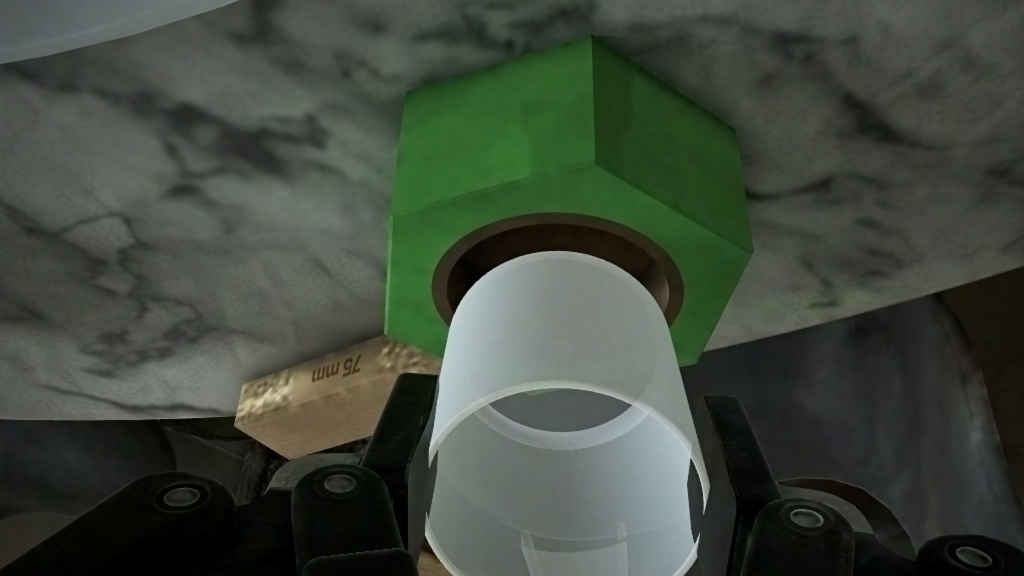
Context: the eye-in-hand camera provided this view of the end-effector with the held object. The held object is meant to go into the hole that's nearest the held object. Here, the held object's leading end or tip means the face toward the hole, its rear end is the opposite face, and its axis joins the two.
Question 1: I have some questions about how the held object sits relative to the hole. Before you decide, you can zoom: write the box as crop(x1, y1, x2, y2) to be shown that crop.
crop(210, 6, 780, 576)
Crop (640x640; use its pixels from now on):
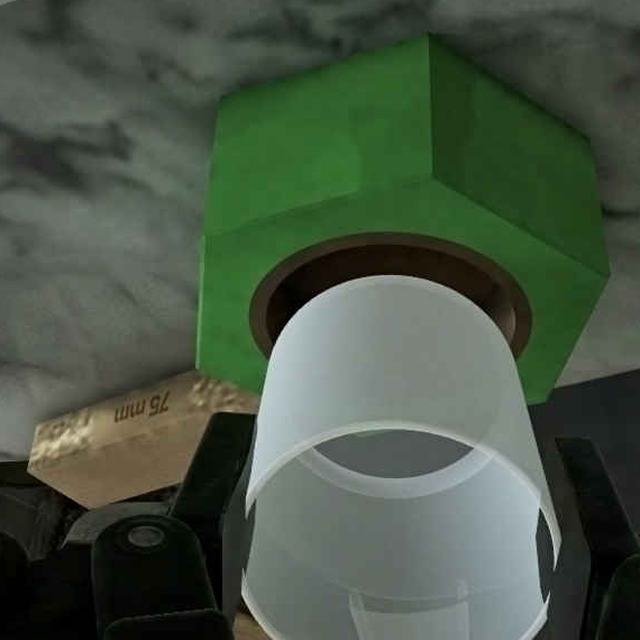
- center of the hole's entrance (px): [390, 327]
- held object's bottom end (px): [392, 385]
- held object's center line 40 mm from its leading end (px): [392, 526]
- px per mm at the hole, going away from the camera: 3.2
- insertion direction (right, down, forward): [0.03, -0.80, 0.60]
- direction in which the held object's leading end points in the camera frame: [0.04, -0.46, 0.89]
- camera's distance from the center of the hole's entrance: 20.9 cm
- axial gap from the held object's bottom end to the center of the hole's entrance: 12.8 mm
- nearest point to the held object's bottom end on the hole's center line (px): [390, 385]
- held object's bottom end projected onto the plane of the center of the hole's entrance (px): [392, 327]
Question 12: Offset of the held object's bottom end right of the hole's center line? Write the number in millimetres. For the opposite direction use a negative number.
0.4
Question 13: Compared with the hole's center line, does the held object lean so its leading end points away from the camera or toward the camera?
away
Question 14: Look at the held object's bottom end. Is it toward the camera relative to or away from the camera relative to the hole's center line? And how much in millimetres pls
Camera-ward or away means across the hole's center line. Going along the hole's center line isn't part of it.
0.0 mm
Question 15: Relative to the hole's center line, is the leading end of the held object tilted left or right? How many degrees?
0 deg
